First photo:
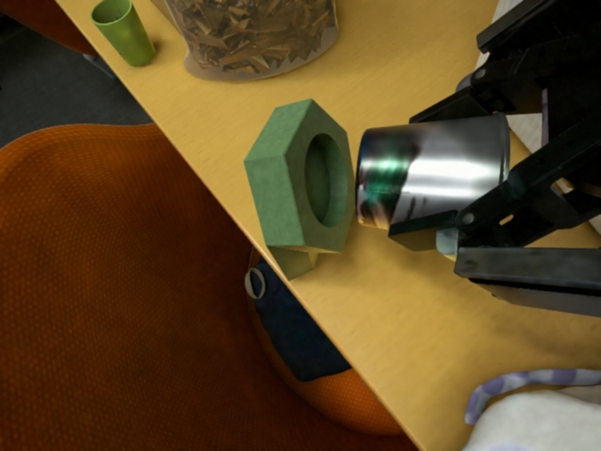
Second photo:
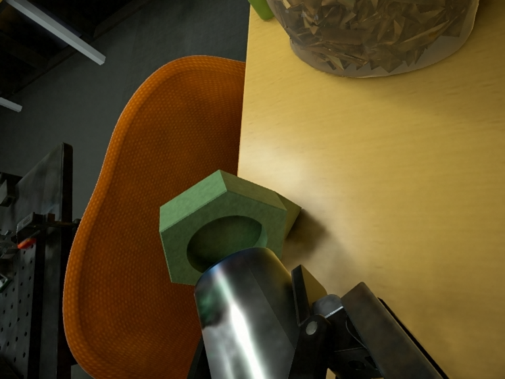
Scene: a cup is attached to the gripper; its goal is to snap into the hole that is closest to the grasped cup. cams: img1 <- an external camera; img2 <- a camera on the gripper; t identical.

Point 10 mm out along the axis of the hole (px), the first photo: x=343, y=179
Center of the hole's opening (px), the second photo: x=228, y=247
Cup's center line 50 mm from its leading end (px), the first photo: x=459, y=181
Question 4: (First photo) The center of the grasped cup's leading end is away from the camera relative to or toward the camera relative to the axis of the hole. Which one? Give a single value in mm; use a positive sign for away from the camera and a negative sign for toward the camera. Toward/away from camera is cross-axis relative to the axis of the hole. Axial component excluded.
-0.2
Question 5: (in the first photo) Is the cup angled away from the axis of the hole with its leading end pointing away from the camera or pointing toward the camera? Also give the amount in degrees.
Toward, 12.8°
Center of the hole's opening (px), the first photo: x=328, y=180
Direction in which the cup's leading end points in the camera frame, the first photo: [-0.95, -0.09, 0.30]
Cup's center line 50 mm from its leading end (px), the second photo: x=275, y=360
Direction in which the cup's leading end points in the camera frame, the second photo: [-0.44, -0.65, 0.62]
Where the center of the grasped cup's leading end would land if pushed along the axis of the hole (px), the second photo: x=228, y=248
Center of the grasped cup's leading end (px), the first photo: x=362, y=177
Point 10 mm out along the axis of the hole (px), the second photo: x=231, y=258
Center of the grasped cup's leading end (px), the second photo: x=235, y=273
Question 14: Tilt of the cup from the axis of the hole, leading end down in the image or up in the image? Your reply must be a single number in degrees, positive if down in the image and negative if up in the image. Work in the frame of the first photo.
-8.7
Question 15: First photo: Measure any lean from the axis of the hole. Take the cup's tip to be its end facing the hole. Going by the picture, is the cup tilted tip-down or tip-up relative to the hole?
tip-up
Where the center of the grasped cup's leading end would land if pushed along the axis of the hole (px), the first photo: x=328, y=181
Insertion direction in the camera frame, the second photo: [-0.28, -0.53, 0.80]
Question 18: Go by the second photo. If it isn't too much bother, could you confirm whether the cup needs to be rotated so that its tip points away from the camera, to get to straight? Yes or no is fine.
Yes
